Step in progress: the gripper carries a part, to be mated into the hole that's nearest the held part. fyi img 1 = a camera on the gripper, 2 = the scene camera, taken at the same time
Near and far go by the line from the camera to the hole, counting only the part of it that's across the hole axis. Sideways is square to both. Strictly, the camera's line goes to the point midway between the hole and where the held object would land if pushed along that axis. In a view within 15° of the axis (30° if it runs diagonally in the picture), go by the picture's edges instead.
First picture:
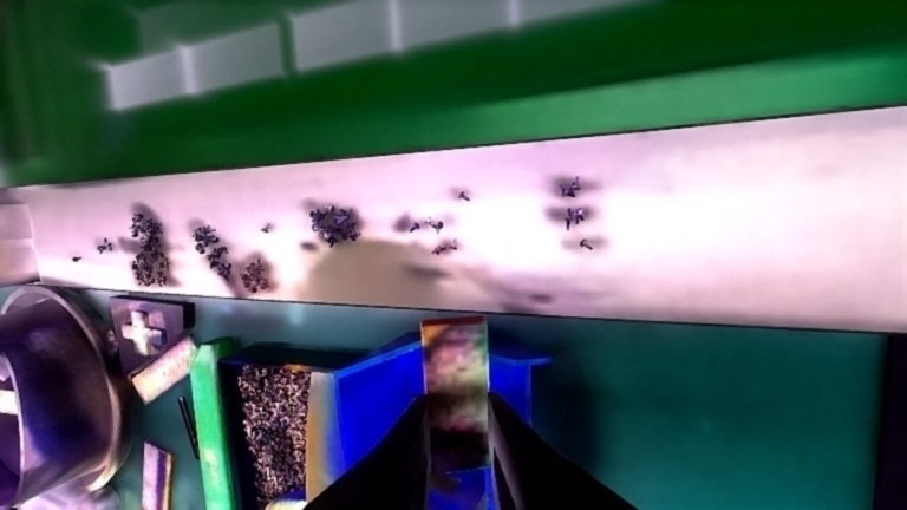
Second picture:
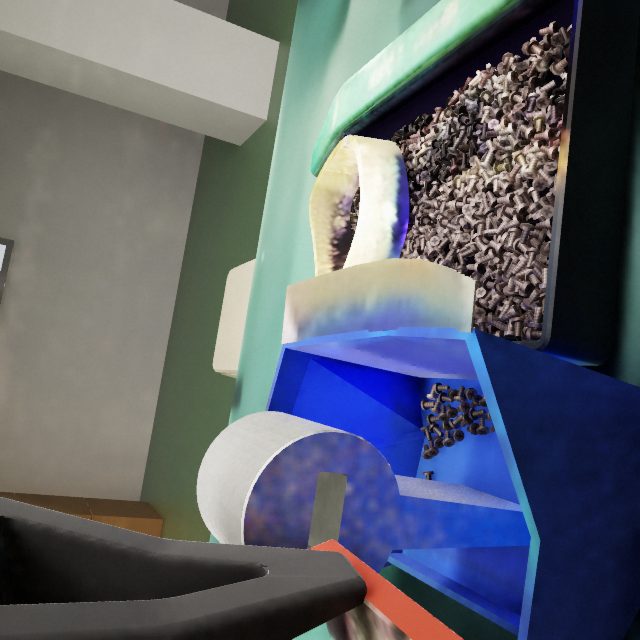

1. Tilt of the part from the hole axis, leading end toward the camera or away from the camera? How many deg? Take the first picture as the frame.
away, 3.9 degrees
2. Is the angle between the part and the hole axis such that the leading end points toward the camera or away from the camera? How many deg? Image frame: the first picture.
away, 3.9 degrees
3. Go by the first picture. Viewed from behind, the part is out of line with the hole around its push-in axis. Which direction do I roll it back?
Clockwise
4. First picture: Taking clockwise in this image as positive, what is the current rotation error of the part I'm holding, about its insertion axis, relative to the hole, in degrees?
-24.1°
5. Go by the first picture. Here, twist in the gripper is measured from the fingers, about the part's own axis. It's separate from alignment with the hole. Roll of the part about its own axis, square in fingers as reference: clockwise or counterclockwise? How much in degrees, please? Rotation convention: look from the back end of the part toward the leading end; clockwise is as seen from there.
counterclockwise, 6.0 degrees
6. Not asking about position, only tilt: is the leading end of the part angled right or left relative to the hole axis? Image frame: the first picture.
right
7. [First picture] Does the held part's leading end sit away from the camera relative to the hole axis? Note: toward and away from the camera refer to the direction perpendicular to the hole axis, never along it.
no
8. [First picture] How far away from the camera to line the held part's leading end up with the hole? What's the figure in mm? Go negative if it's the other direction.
5.0
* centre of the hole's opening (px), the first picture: (428, 479)
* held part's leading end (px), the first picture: (459, 465)
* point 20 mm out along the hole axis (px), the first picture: (426, 422)
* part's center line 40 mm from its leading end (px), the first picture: (454, 344)
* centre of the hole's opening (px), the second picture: (326, 519)
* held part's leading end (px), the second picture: (331, 586)
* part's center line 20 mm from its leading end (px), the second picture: (374, 629)
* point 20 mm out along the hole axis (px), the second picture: (372, 547)
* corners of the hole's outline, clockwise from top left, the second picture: (318, 471), (347, 474), (334, 566), (304, 566)
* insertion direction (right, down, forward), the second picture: [-0.42, 0.02, 0.91]
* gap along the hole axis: 8.3 mm
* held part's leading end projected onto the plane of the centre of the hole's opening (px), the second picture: (313, 572)
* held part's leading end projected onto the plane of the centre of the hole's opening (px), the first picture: (460, 489)
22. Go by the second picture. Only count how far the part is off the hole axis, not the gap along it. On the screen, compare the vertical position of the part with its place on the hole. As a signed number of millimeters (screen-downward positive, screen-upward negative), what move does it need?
-10.4 mm
